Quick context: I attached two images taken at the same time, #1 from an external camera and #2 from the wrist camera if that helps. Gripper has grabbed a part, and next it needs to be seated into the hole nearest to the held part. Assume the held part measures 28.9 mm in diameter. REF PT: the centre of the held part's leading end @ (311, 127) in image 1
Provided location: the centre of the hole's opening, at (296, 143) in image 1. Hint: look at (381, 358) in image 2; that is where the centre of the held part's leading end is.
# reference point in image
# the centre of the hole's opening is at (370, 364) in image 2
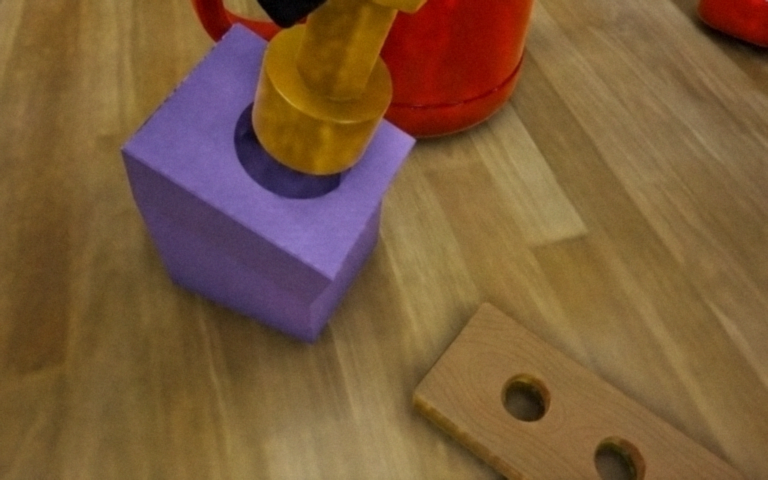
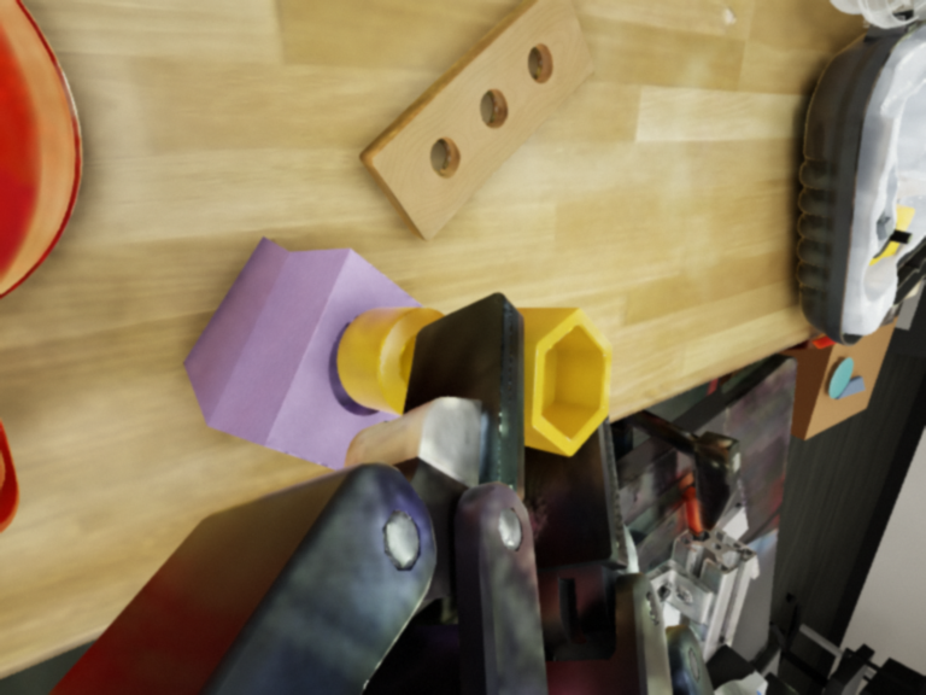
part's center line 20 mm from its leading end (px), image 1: (331, 69)
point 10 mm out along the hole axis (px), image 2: (394, 367)
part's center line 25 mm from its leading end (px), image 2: (437, 365)
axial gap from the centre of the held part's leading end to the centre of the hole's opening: 6.4 mm
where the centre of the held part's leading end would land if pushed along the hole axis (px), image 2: (366, 356)
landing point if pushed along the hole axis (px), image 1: (306, 139)

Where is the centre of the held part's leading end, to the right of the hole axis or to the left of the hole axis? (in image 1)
right

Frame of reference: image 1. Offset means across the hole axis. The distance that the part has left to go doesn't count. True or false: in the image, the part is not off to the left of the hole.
True

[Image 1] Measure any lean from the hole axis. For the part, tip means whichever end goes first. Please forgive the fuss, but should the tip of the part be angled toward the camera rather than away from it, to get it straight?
No

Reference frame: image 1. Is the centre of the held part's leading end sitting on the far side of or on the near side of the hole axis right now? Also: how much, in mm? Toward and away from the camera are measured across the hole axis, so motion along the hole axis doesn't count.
2.3 mm to the far side

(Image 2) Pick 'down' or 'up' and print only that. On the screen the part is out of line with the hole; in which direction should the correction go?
down

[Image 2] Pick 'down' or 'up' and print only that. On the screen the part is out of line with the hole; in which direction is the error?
up
